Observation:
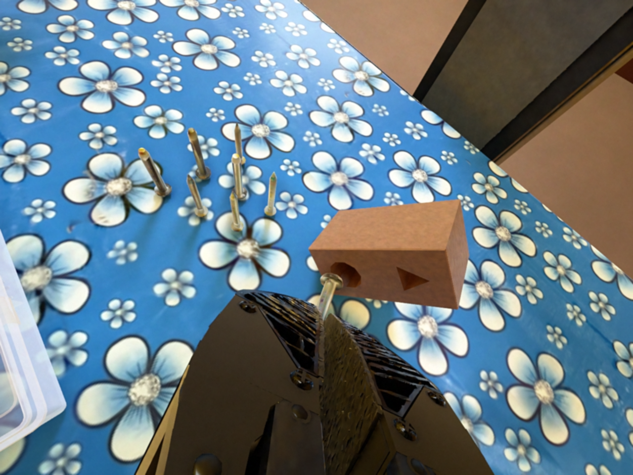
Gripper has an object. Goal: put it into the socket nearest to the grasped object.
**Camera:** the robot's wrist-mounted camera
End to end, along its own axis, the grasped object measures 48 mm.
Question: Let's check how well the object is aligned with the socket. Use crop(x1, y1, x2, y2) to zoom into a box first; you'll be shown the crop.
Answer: crop(280, 240, 380, 340)
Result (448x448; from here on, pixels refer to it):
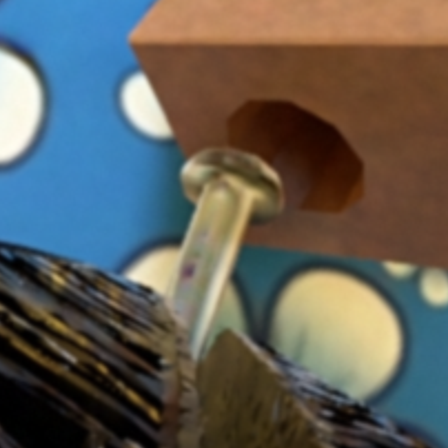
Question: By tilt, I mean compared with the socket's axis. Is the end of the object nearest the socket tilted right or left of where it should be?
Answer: left
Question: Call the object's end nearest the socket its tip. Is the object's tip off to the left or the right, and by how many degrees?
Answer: The left, 11°
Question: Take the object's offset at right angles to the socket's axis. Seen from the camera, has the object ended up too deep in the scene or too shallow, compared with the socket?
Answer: Too deep
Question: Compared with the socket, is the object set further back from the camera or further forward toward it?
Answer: Further back
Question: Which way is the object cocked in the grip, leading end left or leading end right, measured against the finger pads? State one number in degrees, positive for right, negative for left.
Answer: 0
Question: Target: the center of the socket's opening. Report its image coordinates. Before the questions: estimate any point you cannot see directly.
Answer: (294, 157)
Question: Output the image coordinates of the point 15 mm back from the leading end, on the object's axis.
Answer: (197, 285)
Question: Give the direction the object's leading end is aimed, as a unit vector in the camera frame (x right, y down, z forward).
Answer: [0.32, -0.70, 0.64]
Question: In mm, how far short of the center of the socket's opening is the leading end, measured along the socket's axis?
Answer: 0.9 mm
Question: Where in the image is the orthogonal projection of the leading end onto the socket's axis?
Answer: (290, 163)
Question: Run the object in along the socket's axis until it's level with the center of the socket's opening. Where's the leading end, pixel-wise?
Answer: (242, 164)
